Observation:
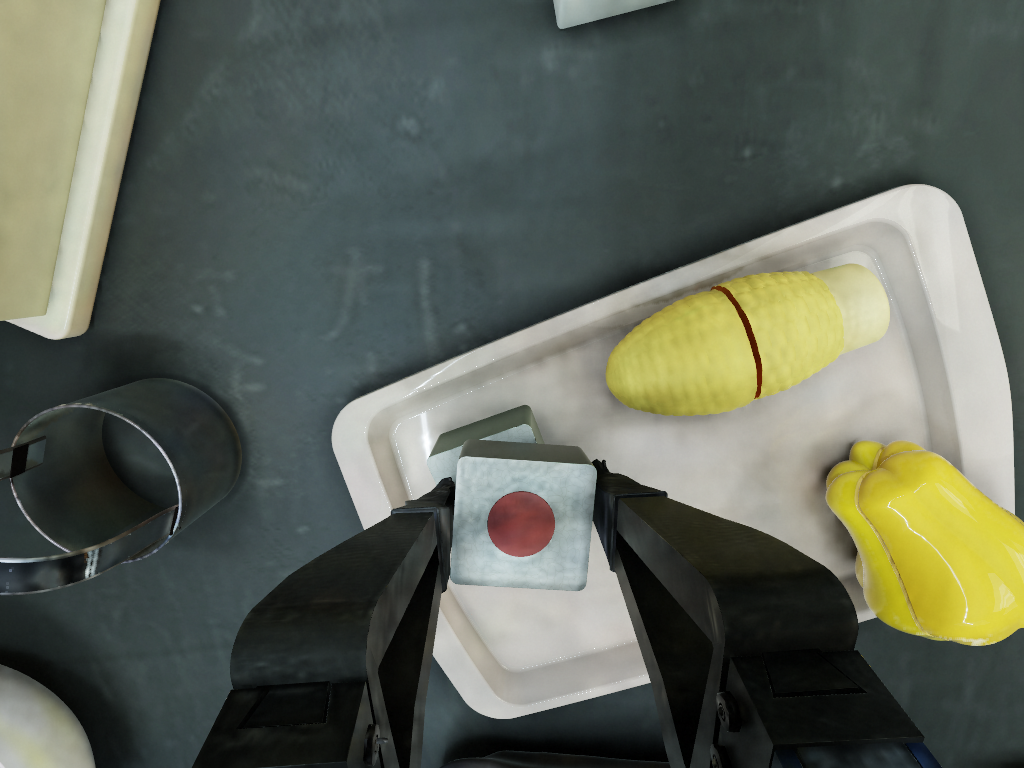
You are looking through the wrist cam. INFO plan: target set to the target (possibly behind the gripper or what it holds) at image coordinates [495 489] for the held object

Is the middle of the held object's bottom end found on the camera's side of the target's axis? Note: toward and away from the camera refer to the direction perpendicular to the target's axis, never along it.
Yes
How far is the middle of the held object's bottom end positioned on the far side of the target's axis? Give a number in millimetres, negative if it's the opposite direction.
-1.8
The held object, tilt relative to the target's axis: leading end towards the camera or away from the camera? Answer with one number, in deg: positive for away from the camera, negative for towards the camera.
9
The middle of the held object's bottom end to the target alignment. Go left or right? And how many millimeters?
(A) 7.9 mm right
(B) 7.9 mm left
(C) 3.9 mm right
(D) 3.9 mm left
B
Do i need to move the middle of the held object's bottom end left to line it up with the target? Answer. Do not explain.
Yes
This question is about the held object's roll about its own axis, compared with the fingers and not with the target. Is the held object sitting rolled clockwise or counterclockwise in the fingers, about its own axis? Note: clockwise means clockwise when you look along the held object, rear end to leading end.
Clockwise
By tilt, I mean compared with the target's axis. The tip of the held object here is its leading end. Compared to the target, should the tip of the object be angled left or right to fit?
Right.
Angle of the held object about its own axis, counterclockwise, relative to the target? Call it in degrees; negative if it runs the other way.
-25
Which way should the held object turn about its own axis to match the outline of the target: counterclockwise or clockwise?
Counterclockwise
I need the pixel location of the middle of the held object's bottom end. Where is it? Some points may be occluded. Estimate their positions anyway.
[519, 497]
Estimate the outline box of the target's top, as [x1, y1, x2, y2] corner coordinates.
[423, 422, 566, 550]
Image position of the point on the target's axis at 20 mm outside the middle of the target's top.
[491, 521]
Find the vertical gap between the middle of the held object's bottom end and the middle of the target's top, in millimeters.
7.7 mm
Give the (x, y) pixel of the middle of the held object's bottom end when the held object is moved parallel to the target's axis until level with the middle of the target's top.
[519, 486]
